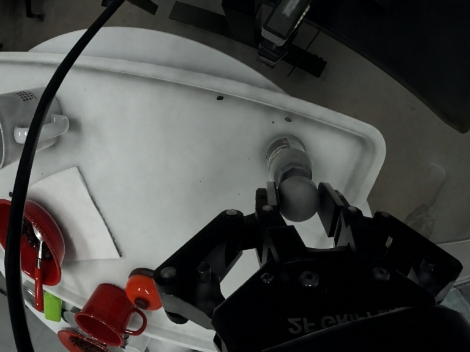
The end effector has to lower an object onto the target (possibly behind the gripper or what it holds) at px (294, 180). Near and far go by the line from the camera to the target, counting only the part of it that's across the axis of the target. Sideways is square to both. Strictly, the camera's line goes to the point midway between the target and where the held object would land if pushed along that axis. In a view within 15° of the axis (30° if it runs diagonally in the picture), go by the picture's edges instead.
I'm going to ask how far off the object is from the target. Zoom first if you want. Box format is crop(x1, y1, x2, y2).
crop(250, 140, 350, 240)
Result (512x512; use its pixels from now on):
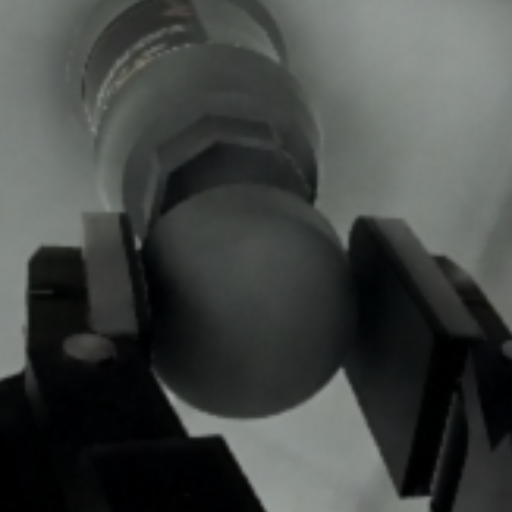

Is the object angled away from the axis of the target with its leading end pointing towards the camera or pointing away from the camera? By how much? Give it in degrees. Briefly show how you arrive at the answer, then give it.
If it were straight, the object would be seen about 29° from end-on
It's seen about 22° from end-on
Its rear end leans 29 - 22 = 7° towards the camera, so its leading end points away from the camera
So: away, 7°

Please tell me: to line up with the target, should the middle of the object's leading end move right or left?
right

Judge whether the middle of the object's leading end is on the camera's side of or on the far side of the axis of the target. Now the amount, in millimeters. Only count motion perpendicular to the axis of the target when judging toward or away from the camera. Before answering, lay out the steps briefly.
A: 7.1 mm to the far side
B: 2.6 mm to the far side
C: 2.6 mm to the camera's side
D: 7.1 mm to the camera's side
Leading end at (239,295), target at (229,208)
Gap along the axis ≈ 21.6 mm
Pushed straight on, it lands at (217,229)
Its miss has a component of 15.4 px away from the camera
Scale that way ≈ 6.0 px/mm
Offset = 15.4 / 6.0 = 2.6 mm
So: B

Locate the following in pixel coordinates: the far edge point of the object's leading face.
(273,392)

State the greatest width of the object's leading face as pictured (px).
229 px

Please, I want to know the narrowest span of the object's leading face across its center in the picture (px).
210 px

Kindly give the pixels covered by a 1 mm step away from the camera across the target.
6.0

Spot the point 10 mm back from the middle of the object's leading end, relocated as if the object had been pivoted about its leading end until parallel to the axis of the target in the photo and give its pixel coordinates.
(251,330)
